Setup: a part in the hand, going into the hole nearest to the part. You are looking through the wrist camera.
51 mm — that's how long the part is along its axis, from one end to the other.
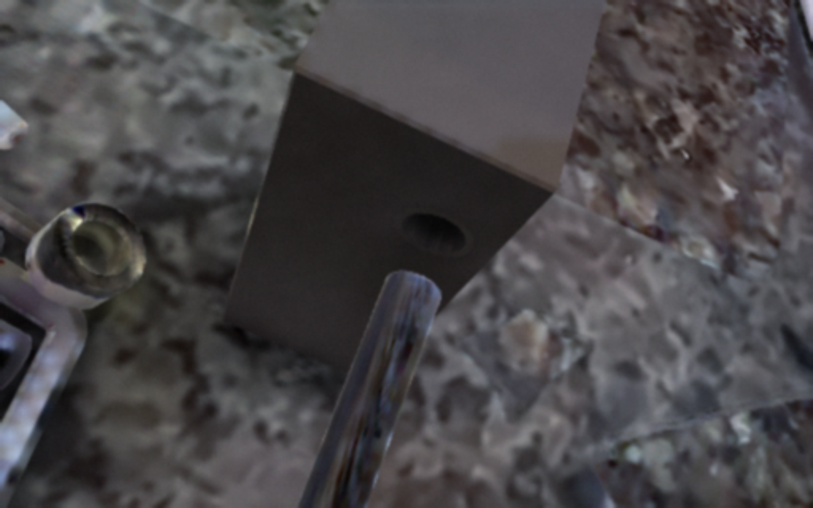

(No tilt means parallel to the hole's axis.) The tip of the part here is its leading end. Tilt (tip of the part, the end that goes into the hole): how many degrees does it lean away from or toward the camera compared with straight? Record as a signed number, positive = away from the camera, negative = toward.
-6°

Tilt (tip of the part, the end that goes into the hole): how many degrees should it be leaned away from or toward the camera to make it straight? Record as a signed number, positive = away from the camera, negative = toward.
6°

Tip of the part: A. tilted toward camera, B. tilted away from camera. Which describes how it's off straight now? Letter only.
A

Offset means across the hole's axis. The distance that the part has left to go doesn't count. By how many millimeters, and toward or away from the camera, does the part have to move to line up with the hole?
2.4 mm toward the camera.

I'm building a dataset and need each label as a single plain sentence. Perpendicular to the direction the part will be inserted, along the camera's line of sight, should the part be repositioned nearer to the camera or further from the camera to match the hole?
It should be repositioned nearer to the camera.

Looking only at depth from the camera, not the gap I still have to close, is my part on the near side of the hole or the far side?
It's on the far side.
